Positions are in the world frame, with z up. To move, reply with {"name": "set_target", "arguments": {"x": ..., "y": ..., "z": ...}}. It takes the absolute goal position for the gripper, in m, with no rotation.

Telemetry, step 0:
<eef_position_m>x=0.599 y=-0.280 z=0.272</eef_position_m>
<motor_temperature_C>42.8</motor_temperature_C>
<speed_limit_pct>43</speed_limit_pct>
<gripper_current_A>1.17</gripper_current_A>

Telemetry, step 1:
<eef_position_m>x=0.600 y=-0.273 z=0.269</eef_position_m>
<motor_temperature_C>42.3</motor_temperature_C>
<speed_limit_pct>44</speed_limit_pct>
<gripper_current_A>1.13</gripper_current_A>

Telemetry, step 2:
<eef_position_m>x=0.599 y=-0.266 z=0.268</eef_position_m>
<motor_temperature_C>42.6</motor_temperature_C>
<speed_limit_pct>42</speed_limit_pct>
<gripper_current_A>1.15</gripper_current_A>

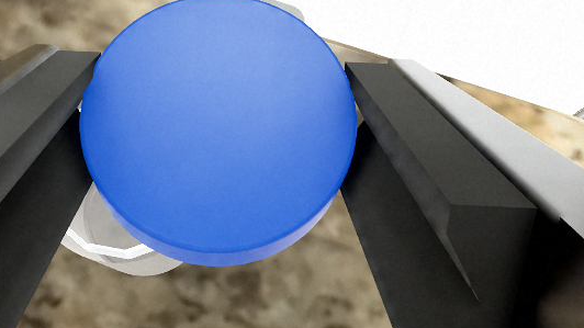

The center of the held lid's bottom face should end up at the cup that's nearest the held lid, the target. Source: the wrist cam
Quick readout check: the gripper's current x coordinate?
0.599 m
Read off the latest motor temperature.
42.6 C
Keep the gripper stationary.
{"name": "set_target", "arguments": {"x": 0.599, "y": -0.266, "z": 0.268}}
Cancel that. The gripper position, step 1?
x=0.600 y=-0.273 z=0.269
